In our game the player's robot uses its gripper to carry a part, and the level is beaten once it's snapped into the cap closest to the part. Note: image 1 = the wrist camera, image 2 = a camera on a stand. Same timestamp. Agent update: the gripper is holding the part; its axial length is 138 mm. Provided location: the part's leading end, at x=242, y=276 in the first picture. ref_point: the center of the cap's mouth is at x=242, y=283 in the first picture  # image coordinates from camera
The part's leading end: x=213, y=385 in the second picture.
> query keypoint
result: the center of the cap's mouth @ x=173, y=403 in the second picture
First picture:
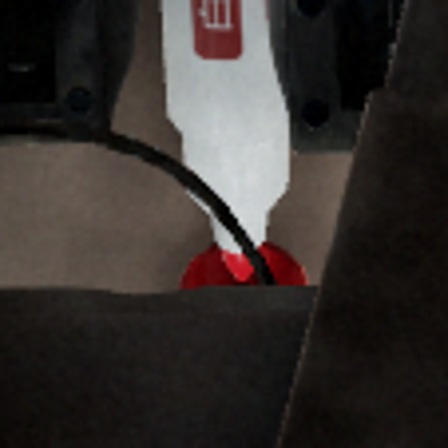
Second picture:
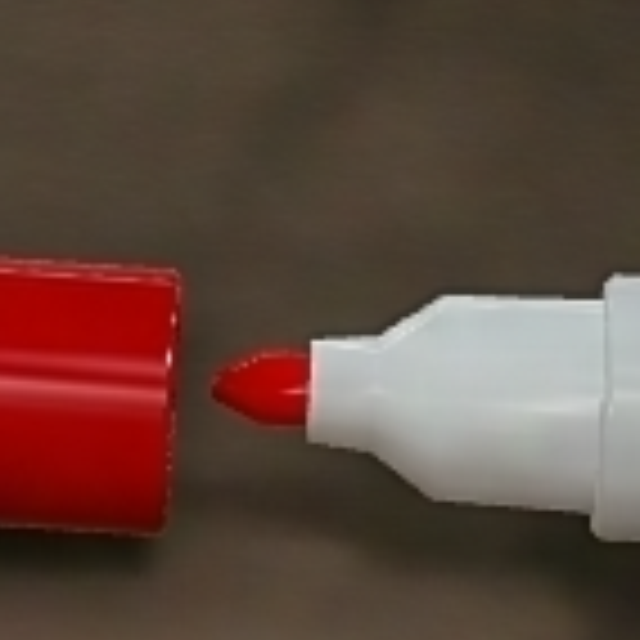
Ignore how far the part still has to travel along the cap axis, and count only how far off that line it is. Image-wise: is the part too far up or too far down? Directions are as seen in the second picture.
Too far up
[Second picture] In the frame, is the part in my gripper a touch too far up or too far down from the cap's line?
up
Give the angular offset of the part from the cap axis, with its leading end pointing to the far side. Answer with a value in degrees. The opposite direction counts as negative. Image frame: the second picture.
1
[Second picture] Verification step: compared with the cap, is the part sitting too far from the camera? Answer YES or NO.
NO
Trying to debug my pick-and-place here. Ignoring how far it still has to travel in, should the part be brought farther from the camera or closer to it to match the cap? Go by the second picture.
Farther
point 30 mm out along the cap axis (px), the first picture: x=232, y=69
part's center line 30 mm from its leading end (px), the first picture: x=232, y=61
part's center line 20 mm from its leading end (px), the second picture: x=534, y=403
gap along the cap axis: 2 mm
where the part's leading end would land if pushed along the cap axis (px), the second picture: x=174, y=383
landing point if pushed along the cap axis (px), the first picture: x=243, y=293
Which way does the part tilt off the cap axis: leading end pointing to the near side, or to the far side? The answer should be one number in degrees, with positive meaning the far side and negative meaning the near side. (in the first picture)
1
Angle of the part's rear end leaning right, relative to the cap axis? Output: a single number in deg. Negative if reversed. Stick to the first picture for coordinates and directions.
0
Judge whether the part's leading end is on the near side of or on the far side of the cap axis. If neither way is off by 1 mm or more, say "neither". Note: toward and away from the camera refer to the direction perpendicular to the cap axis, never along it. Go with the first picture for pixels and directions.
near side
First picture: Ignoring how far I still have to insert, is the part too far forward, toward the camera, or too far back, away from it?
It's too far forward.
